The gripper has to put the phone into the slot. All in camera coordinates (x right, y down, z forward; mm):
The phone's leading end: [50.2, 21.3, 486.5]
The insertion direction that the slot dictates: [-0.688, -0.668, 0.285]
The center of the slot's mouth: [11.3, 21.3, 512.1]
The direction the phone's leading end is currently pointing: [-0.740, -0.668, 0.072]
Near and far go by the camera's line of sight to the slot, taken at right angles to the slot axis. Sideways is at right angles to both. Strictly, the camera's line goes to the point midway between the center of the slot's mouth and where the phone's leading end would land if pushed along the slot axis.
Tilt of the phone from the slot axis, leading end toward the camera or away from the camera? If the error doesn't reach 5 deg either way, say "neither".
Toward

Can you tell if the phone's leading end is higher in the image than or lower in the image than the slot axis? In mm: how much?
Higher, 27.3 mm

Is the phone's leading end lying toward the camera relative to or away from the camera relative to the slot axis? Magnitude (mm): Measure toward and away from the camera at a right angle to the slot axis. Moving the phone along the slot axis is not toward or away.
Toward, 16.3 mm
